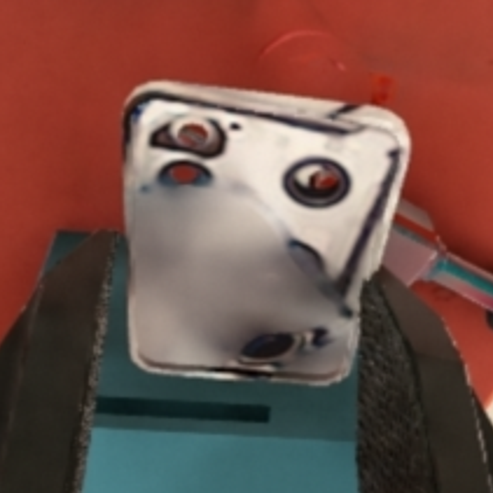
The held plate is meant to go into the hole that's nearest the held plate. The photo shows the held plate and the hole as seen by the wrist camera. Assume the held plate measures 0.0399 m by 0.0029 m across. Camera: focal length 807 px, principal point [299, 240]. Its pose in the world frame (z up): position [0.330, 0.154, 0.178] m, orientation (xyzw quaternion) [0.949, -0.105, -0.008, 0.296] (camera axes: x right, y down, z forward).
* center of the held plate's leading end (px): [239, 374]
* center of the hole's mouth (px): [166, 408]
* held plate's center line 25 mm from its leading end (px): [251, 286]
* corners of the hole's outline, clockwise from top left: [61, 393], [271, 405], [271, 423], [56, 411]
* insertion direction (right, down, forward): [-0.13, 0.82, 0.56]
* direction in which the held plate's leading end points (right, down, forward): [-0.13, 0.69, 0.71]
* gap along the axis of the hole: 14 mm
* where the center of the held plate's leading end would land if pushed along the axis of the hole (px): [233, 427]
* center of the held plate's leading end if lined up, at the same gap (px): [169, 355]
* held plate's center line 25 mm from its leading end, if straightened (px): [252, 265]

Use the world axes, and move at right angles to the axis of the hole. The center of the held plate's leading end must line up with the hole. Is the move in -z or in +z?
-z

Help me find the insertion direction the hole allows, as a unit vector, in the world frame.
[-0.33, -0.95, 0.00]

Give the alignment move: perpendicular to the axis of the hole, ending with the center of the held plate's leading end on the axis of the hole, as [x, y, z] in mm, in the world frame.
[-12.6, 4.4, -4.0]

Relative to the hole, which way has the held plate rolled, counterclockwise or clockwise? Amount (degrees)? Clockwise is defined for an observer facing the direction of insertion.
1.1° clockwise

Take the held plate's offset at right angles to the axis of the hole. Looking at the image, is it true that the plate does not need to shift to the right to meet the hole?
Yes

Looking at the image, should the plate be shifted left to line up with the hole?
Yes

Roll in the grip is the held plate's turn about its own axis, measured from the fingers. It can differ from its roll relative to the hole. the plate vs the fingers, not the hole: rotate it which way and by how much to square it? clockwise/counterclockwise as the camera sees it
counterclockwise, 2.6°

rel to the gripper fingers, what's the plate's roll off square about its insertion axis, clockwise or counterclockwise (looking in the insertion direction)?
clockwise

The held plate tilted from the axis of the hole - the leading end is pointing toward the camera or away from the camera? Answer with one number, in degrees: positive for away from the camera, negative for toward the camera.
11.7

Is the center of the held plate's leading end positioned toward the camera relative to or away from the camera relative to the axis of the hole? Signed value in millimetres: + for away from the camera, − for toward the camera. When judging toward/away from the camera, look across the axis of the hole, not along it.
-4

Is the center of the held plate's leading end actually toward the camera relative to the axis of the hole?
yes
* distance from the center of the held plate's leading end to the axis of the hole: 14 mm
